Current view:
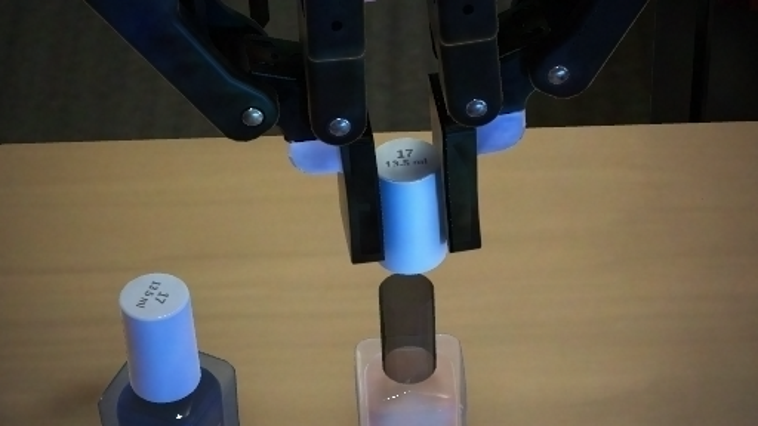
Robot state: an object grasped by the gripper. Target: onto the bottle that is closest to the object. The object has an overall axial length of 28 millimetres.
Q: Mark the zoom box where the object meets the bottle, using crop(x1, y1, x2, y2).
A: crop(300, 120, 520, 340)
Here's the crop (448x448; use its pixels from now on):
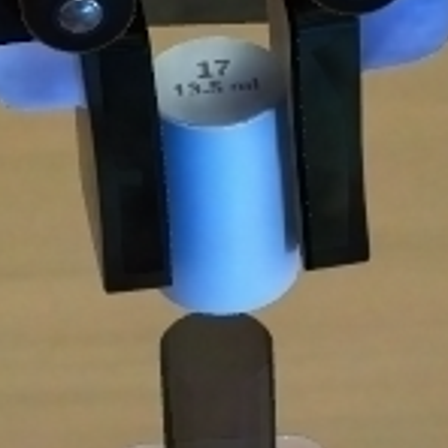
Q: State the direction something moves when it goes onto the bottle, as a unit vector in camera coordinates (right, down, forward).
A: [0.04, 0.75, 0.66]
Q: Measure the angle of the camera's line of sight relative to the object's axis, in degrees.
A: 49
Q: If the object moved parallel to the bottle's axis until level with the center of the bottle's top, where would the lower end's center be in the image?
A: (226, 322)
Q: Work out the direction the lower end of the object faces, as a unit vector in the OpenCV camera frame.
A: [0.05, 0.76, 0.65]
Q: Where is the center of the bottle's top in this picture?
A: (216, 346)
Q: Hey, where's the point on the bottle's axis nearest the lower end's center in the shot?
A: (213, 289)
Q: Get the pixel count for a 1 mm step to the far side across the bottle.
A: 5.9
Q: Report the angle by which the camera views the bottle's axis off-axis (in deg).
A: 47
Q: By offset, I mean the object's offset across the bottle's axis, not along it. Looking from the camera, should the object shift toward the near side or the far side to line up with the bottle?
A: Near side
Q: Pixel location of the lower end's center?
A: (224, 265)
